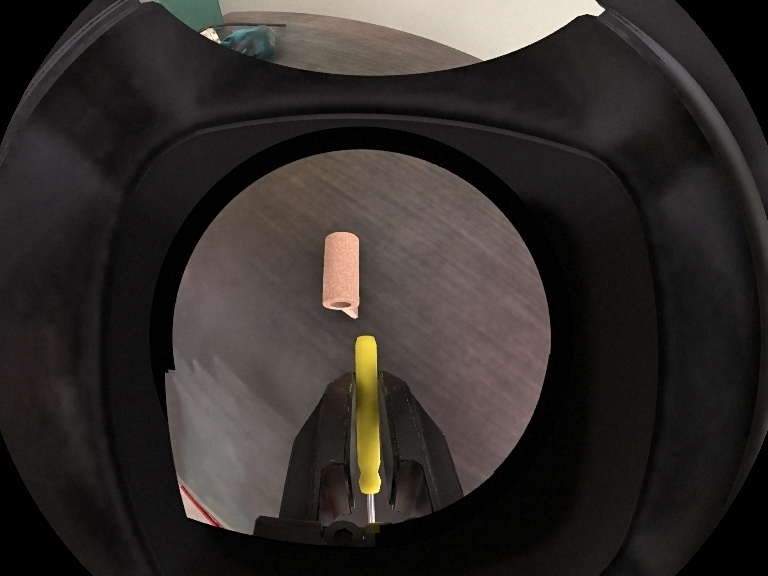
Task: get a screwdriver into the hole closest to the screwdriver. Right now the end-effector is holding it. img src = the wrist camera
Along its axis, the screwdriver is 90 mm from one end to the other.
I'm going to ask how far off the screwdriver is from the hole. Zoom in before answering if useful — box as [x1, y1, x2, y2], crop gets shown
[280, 260, 440, 420]
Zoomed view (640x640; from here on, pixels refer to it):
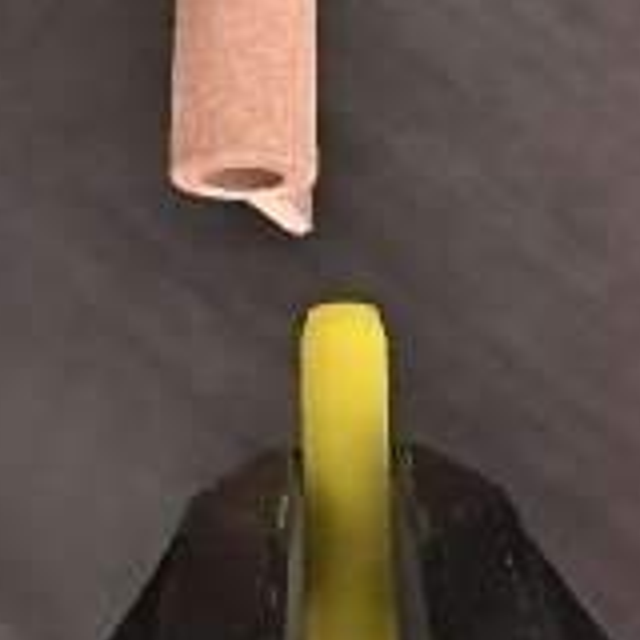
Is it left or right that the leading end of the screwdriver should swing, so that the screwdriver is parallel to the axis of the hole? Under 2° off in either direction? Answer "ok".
ok
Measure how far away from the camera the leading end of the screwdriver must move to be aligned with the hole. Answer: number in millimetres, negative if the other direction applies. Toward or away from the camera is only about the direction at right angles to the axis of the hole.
+9.6
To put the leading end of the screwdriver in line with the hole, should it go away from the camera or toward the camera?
Away
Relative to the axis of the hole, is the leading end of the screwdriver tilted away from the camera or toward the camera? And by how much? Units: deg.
5° away
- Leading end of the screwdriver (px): [343, 311]
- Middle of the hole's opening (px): [243, 179]
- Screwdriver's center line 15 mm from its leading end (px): [346, 458]
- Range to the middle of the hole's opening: 12.8 cm
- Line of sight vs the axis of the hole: 73°
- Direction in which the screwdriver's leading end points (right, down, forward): [-0.03, -0.91, 0.41]
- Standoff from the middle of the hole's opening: 16.8 mm
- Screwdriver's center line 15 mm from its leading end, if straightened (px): [347, 459]
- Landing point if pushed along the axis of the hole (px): [339, 153]
